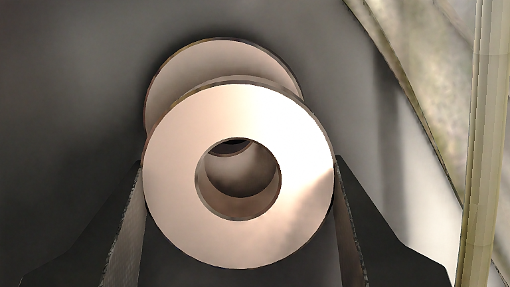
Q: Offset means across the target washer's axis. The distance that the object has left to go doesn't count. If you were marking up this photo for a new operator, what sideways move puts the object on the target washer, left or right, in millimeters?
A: Left, 5.2 mm
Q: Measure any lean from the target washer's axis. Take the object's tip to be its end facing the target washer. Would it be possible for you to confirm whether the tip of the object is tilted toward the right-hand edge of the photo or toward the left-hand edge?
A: It is tilted toward the left-hand edge.
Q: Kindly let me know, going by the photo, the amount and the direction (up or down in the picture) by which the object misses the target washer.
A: Down, 8.2 mm
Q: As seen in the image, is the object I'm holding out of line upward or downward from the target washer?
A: downward
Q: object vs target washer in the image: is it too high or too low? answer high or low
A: low
